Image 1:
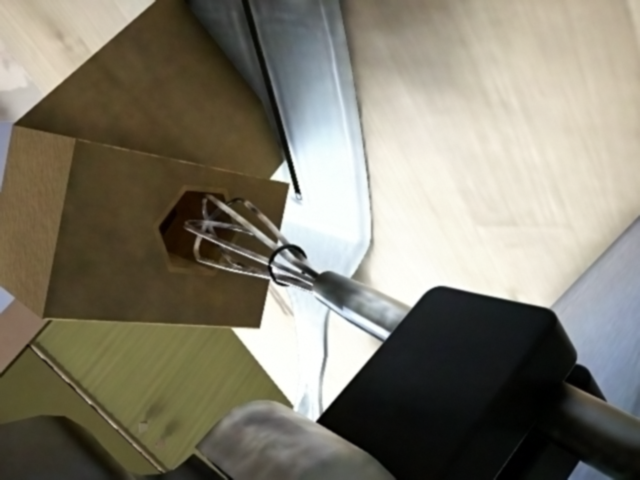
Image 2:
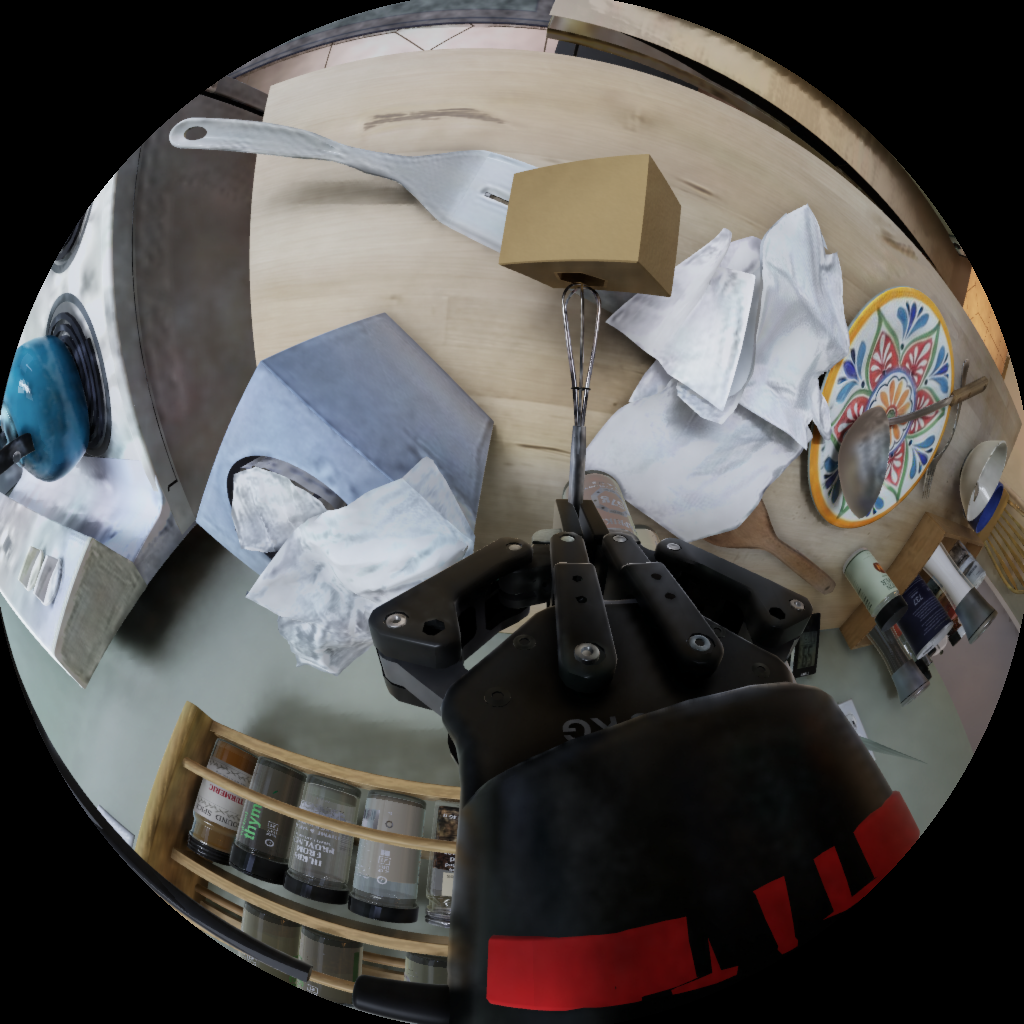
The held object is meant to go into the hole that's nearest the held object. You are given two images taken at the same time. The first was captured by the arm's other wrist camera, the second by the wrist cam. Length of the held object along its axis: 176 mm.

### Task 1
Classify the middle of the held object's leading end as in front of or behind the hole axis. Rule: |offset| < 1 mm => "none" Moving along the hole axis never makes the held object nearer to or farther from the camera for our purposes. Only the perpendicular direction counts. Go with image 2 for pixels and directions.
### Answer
behind

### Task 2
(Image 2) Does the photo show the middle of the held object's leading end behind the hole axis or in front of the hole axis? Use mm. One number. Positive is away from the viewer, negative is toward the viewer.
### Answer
+3

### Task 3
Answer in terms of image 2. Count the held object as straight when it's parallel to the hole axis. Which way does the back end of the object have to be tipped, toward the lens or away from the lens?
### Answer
Away from the lens

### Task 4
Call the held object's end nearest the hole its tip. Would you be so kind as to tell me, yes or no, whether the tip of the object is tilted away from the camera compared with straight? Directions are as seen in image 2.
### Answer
Yes
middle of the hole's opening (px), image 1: (199, 231)
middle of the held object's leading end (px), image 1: (206, 222)
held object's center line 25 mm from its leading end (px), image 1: (243, 242)
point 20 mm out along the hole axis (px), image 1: (241, 246)
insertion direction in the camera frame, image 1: [-0.62, -0.18, 0.76]
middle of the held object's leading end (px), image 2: (581, 282)
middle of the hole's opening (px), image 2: (581, 279)
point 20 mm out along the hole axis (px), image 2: (574, 322)
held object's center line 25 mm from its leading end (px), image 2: (581, 335)
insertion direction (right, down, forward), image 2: [0.14, -0.90, -0.40]
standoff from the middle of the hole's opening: 1 mm
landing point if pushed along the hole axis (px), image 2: (581, 281)
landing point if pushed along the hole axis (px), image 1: (205, 222)
